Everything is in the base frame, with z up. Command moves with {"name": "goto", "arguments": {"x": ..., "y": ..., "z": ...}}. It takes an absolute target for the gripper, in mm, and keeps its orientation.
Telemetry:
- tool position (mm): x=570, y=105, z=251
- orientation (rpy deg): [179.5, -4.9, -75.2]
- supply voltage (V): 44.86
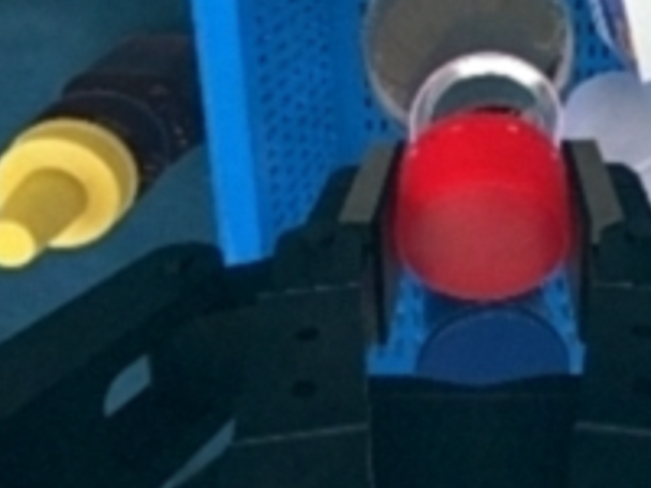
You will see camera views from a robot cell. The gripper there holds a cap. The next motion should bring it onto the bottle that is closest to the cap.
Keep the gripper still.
{"name": "goto", "arguments": {"x": 570, "y": 105, "z": 251}}
